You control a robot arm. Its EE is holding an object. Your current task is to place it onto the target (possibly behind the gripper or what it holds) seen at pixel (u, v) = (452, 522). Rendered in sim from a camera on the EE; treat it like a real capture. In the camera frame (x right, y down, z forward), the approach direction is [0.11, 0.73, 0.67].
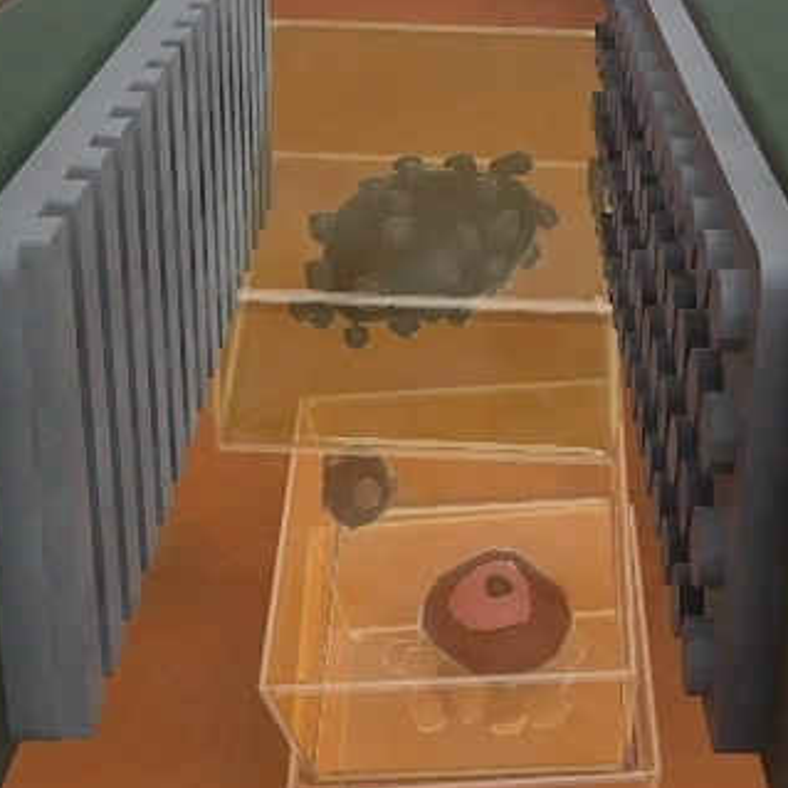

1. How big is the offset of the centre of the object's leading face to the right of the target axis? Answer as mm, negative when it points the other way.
+1.2
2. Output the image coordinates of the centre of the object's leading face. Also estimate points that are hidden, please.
[427, 298]
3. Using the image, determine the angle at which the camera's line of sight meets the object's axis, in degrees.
42°
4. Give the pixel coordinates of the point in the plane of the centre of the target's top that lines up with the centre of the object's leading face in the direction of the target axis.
[455, 460]
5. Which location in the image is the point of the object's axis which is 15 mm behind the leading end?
[426, 158]
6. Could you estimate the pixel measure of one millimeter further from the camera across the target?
9.3
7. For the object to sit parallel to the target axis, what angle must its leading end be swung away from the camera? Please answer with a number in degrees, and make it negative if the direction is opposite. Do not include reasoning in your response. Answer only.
-6
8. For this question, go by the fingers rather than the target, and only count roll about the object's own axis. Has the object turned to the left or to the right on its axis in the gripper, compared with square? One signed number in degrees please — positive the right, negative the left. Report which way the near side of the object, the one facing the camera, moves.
-1
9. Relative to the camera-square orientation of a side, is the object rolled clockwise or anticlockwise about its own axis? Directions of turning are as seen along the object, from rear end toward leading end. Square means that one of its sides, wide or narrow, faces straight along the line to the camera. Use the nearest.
Clockwise
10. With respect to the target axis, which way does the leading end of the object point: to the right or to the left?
Left
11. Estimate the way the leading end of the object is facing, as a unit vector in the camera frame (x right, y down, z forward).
[-0.02, 0.67, 0.74]
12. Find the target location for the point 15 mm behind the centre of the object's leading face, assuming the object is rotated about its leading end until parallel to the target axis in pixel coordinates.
[400, 146]
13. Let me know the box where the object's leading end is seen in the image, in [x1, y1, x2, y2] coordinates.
[211, 153, 620, 469]
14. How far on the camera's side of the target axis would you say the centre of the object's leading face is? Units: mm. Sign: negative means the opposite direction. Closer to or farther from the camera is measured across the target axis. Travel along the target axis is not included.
-6.7
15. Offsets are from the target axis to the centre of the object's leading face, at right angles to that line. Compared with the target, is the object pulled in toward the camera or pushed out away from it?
Pushed out
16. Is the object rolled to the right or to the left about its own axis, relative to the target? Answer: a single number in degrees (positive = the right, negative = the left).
-1
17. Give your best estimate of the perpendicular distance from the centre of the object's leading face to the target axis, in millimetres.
6.8 mm
